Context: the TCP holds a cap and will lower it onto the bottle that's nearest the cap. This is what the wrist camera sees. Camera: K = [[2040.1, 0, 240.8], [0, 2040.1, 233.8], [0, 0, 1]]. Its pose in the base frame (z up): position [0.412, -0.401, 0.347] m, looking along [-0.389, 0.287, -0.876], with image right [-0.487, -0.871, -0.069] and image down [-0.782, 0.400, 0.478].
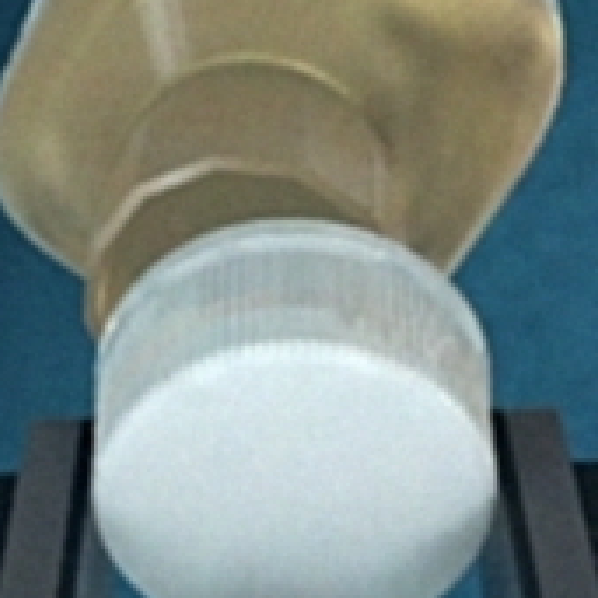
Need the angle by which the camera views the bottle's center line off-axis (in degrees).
31 deg
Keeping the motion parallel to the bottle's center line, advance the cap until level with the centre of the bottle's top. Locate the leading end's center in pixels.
(294, 339)
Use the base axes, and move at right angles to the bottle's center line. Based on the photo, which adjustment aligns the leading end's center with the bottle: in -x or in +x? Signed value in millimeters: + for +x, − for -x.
+6.1
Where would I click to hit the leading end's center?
(291, 380)
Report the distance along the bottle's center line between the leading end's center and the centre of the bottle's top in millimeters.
7.6 mm
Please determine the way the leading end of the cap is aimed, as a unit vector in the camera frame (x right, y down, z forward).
[0.01, -0.56, 0.83]
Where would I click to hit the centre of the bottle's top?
(243, 302)
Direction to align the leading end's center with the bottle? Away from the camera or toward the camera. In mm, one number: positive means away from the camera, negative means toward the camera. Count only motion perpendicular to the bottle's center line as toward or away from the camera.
-3.7
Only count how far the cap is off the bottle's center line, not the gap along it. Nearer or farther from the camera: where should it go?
nearer
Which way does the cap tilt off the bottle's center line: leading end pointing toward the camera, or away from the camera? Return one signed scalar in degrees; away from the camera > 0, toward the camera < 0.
-5
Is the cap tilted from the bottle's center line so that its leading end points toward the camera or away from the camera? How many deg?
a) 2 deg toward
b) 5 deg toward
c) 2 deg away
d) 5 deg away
b
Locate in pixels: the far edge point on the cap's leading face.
(272, 527)
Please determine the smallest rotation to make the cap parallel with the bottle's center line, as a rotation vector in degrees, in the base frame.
[-1, 6, 0]
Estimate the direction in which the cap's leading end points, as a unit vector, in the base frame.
[0.11, 0.01, -0.99]
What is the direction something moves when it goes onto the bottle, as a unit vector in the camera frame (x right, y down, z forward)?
[0.07, -0.48, 0.88]
